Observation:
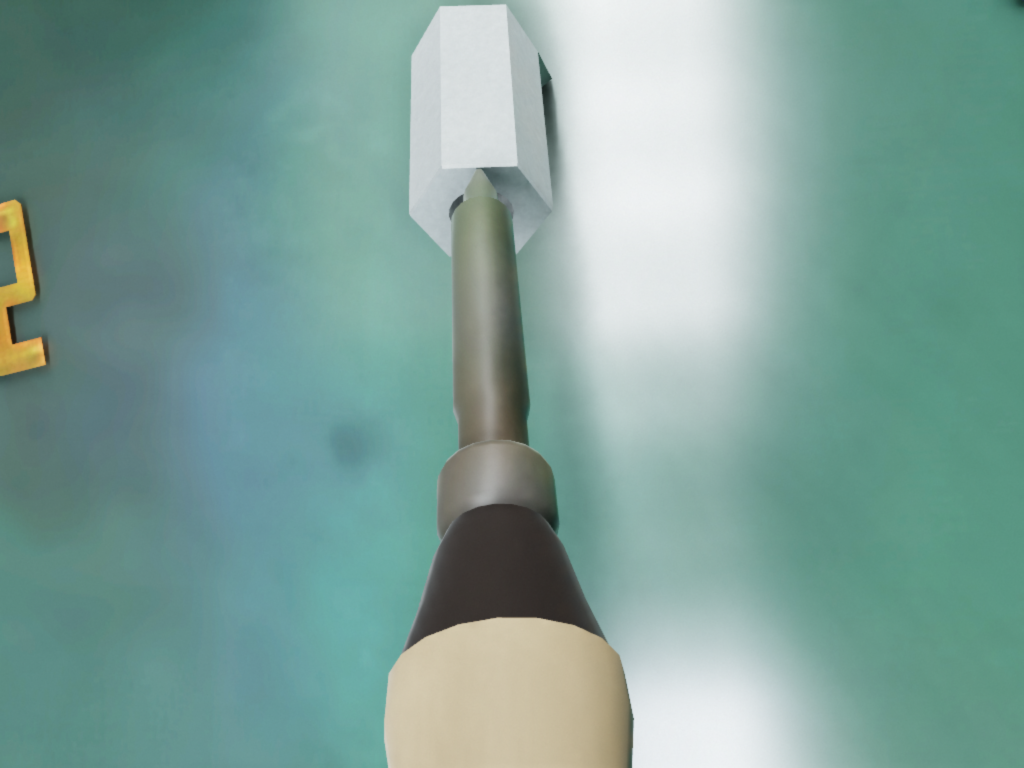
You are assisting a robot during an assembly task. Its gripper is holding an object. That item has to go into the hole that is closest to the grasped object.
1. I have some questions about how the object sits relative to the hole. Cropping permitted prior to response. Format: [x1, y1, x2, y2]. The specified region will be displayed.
[280, 70, 600, 390]
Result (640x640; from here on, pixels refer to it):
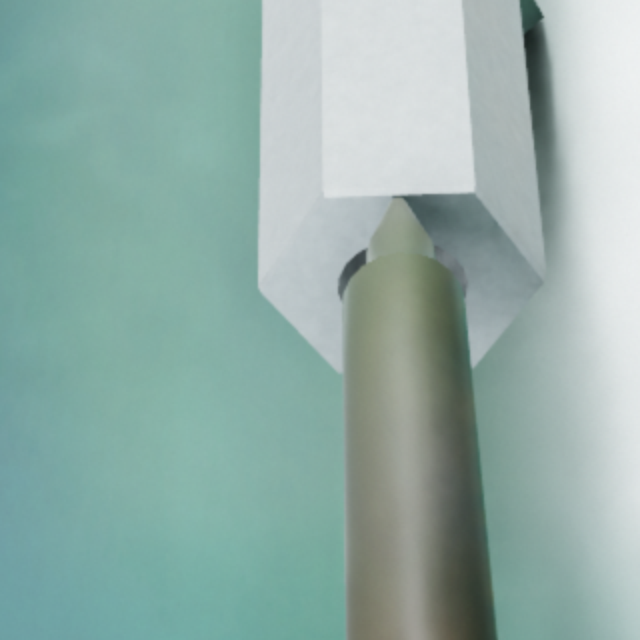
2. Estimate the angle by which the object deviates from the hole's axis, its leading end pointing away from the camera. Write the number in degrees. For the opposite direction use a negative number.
11.0
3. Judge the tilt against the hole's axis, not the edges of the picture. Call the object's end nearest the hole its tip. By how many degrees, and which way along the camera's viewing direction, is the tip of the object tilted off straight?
11.0° away from the camera
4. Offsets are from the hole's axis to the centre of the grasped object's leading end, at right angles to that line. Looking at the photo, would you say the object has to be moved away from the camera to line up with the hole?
Yes
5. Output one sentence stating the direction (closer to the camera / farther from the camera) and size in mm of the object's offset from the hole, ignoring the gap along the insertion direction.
The object is 8.9 mm closer to the camera.
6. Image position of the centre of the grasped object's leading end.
(398,204)
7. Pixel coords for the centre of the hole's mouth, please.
(402,287)
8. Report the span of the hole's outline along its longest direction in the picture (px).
129 px
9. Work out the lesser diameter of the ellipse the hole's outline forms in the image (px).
91 px
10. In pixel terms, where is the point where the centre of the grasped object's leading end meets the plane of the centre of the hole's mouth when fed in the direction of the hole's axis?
(397,195)
